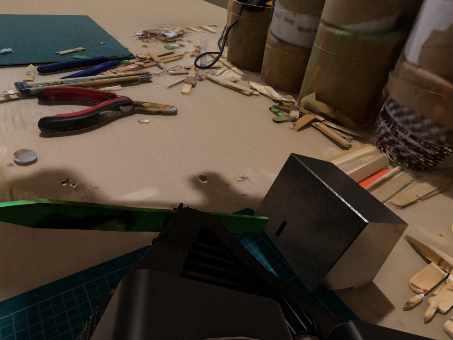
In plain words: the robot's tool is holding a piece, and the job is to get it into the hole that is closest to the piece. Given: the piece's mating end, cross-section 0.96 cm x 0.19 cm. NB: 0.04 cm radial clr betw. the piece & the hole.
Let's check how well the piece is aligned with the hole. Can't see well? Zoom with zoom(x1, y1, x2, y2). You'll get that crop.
zoom(210, 150, 340, 280)
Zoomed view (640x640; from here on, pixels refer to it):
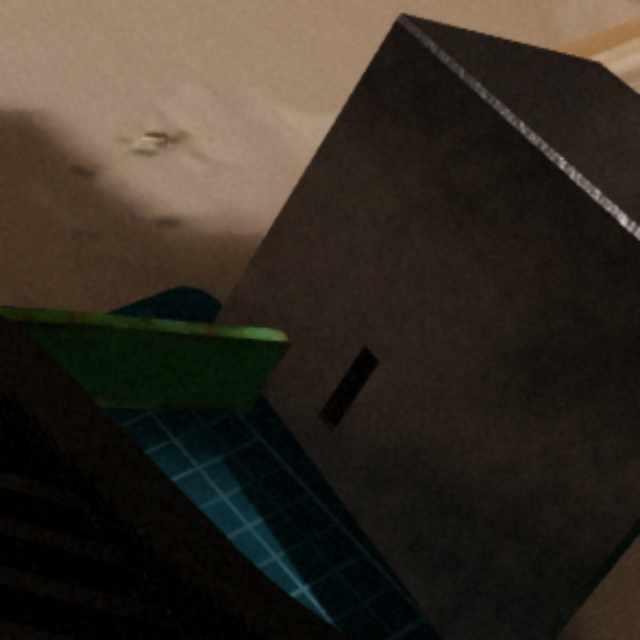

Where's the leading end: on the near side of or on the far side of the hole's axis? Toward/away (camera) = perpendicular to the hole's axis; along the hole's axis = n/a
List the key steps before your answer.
Leading end at (267, 371), hole at (348, 389)
Gap along the axis ≈ 16.5 mm
Pushed straight in, it lands at (378, 375)
Its miss has a component of 30.4 px to the near side
Scale that way ≈ 6.99 px/mm
Offset = 30.4 / 6.99 = 4.3 mm
So: near side

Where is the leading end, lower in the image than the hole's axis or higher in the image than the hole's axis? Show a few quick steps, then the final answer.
Leading end at (267, 371), hole at (348, 389)
Gap along the axis ≈ 16.5 mm
Pushed straight in, it lands at (378, 375)
Its miss has a component of 14.7 px toward the top of the picture
Scale that way ≈ 9.44 px/mm
Offset = 14.7 / 9.44 = 1.6 mm
So: higher

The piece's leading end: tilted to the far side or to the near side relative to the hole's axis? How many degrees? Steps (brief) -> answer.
If it were straight, the piece would be seen about 46° from end-on
It's seen about 41° from end-on
Its rear end leans 46 - 41 = 5° to the near side, so its leading end points to the far side
So: far side, 5°
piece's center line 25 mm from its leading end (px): (83, 362)
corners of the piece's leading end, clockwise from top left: (286, 330), (297, 342), (249, 412), (239, 400)
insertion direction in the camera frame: [0.79, 0.13, 0.59]
